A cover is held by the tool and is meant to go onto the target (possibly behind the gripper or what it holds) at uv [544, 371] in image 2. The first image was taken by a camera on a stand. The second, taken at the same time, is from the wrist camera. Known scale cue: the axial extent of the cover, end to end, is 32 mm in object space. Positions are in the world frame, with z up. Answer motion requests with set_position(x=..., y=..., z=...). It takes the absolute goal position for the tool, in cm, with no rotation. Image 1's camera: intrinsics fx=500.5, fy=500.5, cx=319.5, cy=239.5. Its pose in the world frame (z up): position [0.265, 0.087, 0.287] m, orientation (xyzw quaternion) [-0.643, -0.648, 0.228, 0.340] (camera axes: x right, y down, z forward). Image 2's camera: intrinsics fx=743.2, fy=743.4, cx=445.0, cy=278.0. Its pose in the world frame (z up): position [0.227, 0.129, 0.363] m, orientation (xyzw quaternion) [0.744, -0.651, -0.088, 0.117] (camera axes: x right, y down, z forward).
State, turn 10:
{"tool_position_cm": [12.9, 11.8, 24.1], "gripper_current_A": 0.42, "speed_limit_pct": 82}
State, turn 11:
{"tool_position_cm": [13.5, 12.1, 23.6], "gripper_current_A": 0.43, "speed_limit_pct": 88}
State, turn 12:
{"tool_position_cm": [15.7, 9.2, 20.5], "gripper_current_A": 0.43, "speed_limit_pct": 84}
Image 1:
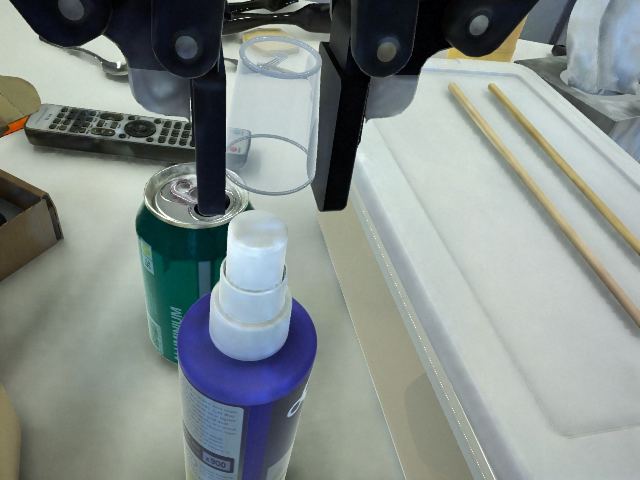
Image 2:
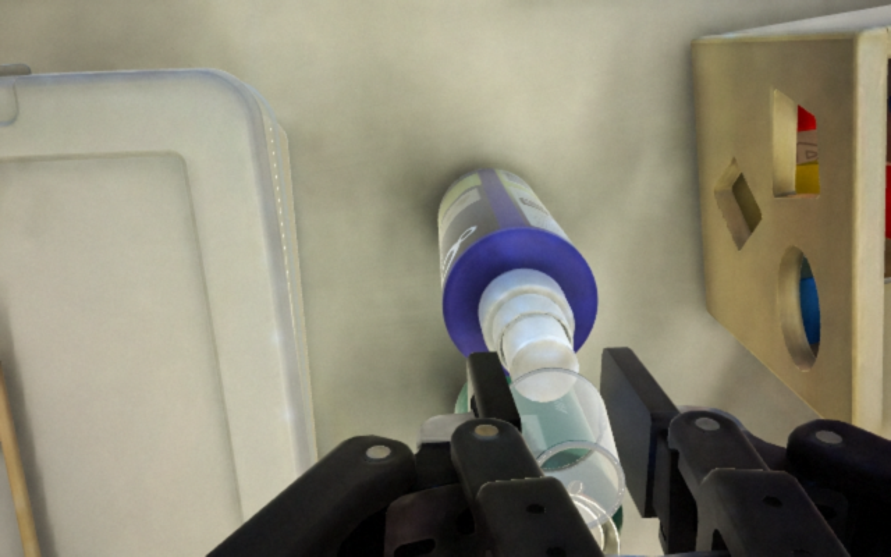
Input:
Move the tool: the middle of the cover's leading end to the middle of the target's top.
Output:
set_position(x=16.0, y=9.1, z=18.5)
